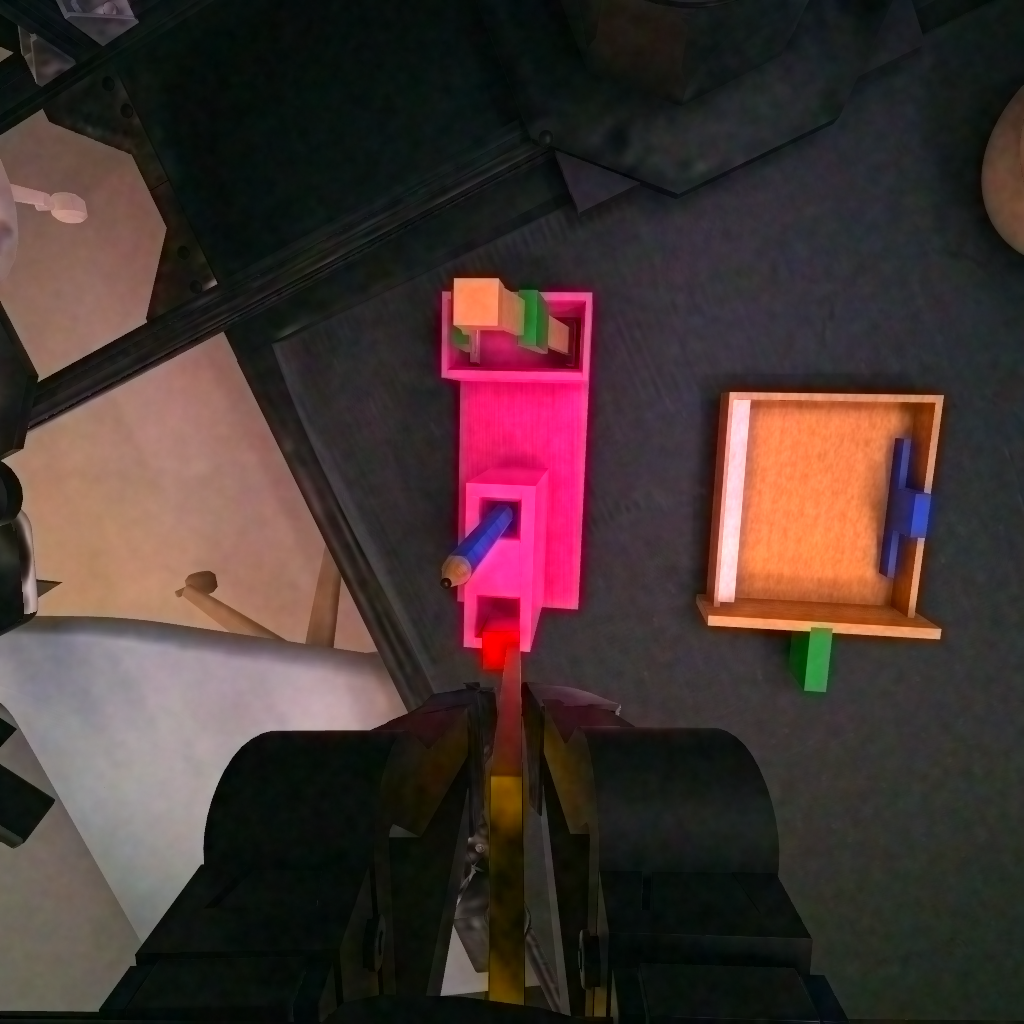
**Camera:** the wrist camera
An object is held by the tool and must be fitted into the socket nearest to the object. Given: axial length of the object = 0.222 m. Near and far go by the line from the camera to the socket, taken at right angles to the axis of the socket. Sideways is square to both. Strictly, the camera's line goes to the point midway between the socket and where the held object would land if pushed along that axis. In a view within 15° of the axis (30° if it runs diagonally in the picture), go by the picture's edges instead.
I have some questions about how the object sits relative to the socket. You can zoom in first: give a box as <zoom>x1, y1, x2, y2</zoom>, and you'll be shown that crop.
<zoom>420, 580, 570, 730</zoom>
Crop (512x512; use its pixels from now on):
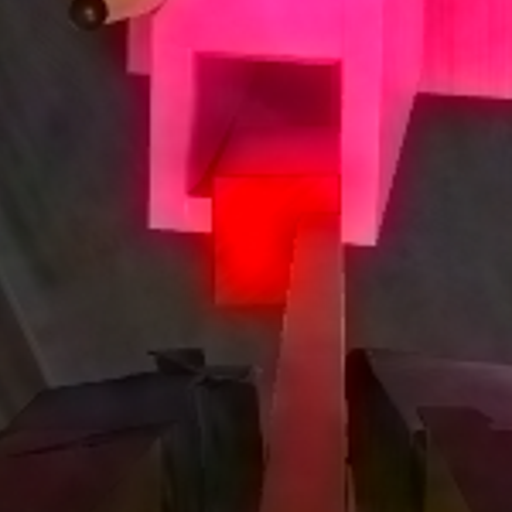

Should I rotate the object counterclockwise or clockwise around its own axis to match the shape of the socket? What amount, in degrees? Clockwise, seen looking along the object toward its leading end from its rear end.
3° clockwise

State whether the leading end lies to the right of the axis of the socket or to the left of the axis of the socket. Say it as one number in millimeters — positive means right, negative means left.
6.2

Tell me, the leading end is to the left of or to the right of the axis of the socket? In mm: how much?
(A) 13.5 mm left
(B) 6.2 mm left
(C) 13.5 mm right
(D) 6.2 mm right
D

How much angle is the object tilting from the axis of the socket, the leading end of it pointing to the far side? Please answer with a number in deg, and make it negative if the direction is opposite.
16

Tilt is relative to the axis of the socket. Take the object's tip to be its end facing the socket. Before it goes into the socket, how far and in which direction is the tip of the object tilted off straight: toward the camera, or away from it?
16° away from the camera

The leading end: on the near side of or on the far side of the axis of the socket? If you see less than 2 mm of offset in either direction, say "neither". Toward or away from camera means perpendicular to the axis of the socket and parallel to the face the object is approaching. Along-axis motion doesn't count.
Far side

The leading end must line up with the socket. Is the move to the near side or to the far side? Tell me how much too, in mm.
3.6 mm to the near side

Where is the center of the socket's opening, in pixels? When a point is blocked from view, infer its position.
(263, 127)

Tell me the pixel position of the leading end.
(288, 179)

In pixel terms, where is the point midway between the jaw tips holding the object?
(308, 416)

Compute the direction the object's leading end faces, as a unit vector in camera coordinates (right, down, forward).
[0.01, 0.08, 1.00]

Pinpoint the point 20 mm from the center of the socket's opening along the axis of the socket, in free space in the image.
(241, 176)

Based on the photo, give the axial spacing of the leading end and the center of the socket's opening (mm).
5.6

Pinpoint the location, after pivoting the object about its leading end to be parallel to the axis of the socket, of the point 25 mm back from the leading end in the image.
(261, 246)

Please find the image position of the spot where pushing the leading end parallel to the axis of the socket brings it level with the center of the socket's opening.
(293, 166)
